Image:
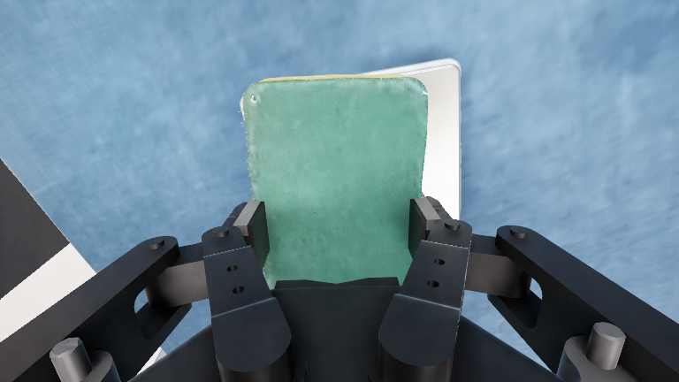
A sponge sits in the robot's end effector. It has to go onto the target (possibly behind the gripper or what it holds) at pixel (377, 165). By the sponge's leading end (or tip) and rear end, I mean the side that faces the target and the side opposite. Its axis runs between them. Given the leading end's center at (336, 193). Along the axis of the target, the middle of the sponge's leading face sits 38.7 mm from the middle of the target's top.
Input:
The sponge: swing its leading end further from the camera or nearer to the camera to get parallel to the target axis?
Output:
nearer

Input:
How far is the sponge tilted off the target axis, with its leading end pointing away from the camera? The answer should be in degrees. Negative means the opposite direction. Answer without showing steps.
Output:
8

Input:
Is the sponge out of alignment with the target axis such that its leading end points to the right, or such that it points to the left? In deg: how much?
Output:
0 degrees

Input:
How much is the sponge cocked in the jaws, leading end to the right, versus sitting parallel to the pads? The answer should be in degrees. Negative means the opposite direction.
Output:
2

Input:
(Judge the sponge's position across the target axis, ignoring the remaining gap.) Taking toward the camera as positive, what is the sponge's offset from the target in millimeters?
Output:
4 mm

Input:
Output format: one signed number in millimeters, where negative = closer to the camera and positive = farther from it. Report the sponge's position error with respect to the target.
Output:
-4

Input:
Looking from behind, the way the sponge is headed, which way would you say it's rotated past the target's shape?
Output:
Clockwise.

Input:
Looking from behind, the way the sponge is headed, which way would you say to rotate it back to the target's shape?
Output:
Counterclockwise.
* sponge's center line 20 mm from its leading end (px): (334, 209)
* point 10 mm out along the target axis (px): (378, 172)
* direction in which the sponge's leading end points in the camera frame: [0.02, -0.34, 0.94]
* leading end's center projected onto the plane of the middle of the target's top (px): (338, 163)
